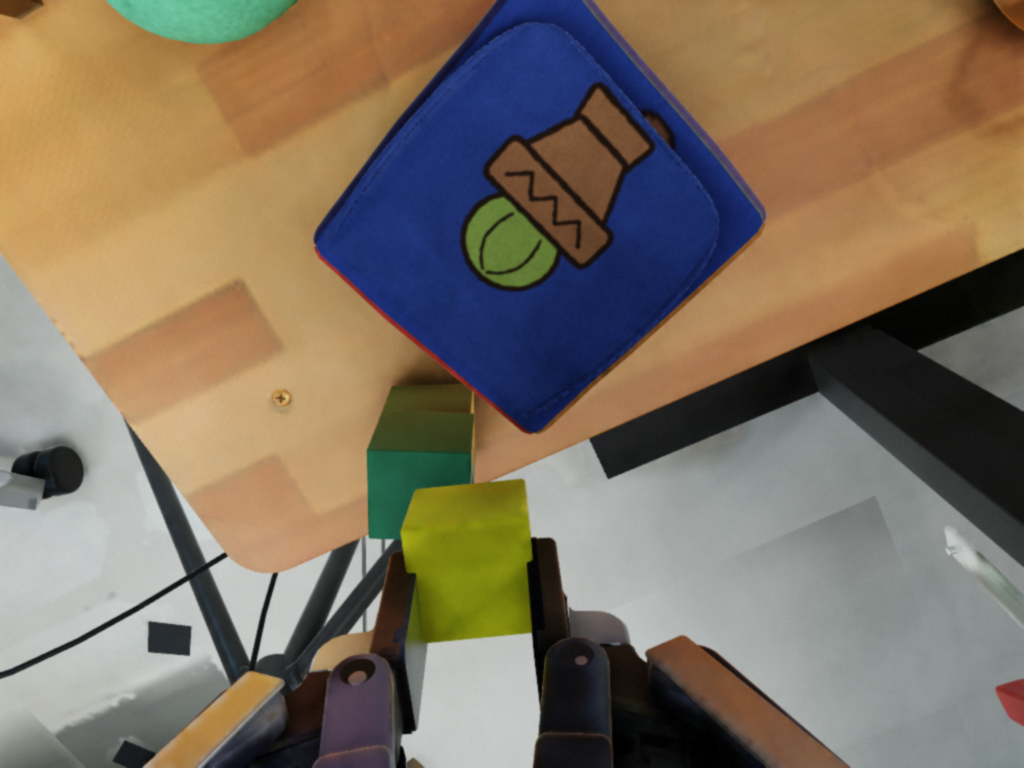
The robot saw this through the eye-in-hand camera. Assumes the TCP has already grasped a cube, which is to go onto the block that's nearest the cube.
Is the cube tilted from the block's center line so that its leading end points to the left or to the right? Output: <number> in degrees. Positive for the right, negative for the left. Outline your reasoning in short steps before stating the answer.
Leading end at (475, 534)
20 mm back along its center line: (473, 569)
If it were straight, that would be at (473, 580)
The difference has a component of 1.8 px to the left
At about 4.19 px/mm, that's 1.8 / 4.19 = 0.4 mm
Its back end leans asin(0.4 / 20) = 1° that way, so its leading end points to the right
=> +1

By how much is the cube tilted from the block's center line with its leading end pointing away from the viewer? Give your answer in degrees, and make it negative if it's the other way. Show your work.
Leading end at (475, 534)
20 mm back along its center line: (473, 569)
If it were straight, that would be at (473, 580)
The difference has a component of 10.9 px toward the viewer
At about 3.53 px/mm, that's 10.9 / 3.53 = 3.1 mm
Its back end leans asin(3.1 / 20) = 9° that way, so its leading end points away from the viewer
=> +9

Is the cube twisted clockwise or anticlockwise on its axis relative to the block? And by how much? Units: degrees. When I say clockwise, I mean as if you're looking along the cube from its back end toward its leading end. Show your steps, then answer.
Across its leading end, its midline runs from (421, 539) to (530, 529)
Matched to the block, that would run from (420, 532) to (531, 536)
So it's rolled about 8° anticlockwise
=> anticlockwise, 8°

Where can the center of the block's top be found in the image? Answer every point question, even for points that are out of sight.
(418, 497)

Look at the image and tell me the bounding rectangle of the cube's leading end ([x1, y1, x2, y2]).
[414, 477, 535, 590]

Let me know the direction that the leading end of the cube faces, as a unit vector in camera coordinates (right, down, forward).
[-0.02, -0.21, 0.98]

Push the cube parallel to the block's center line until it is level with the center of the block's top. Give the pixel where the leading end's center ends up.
(477, 501)
